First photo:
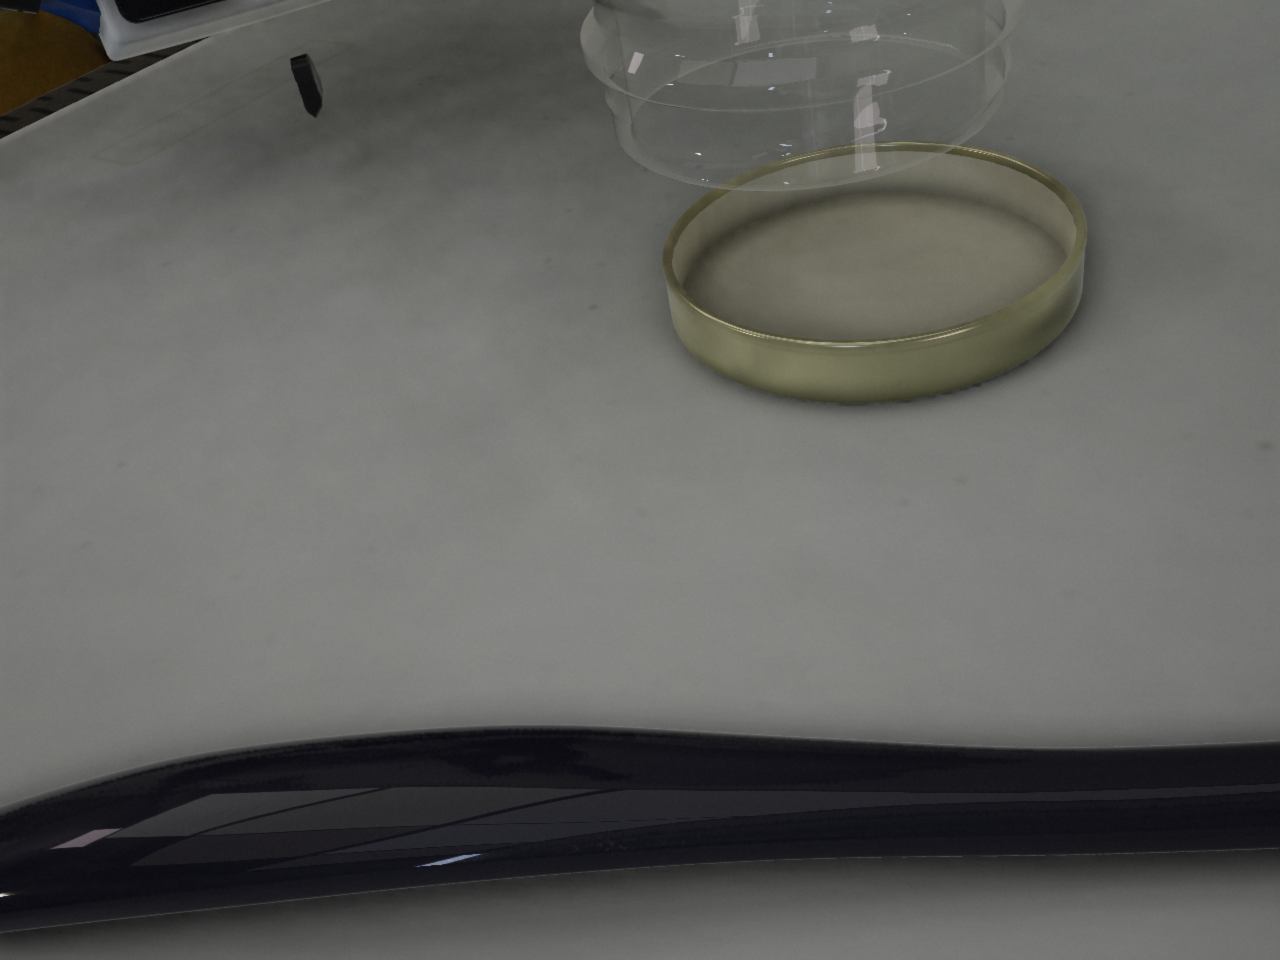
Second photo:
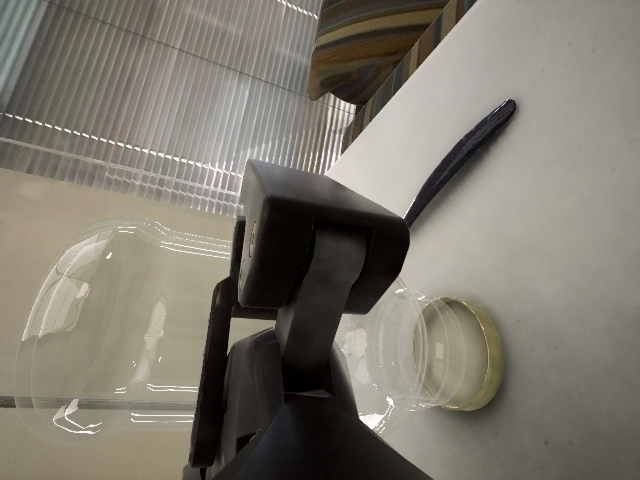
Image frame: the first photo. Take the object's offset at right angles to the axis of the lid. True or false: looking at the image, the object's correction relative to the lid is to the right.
True
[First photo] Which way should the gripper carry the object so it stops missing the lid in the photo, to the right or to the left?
It should carry it to the right.
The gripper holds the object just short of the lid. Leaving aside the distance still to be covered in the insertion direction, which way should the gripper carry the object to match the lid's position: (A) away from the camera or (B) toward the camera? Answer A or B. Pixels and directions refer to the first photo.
B
